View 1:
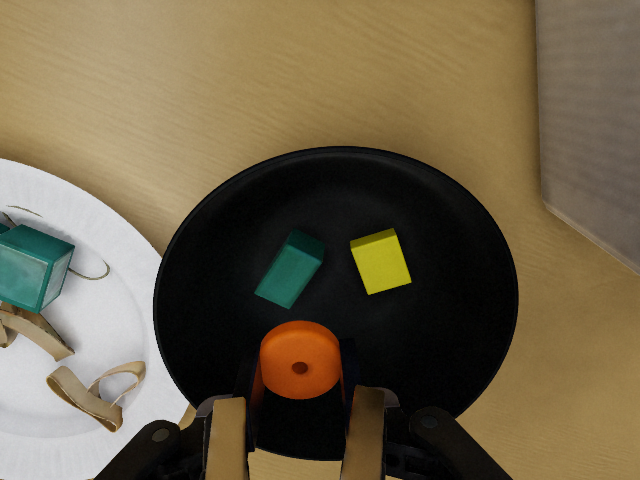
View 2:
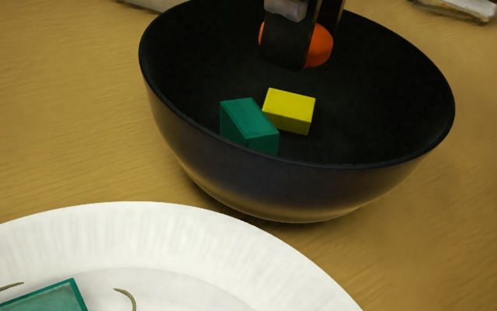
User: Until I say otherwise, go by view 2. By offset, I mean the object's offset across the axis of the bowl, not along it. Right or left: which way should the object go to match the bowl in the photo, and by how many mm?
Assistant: Right, 5 mm

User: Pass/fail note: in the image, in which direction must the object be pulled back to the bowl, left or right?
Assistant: Right

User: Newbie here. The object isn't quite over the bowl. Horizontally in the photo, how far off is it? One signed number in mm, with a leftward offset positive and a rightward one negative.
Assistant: +5 mm

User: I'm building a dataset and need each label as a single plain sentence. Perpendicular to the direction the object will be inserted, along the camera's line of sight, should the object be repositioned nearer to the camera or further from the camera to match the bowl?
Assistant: It should be repositioned further from the camera.
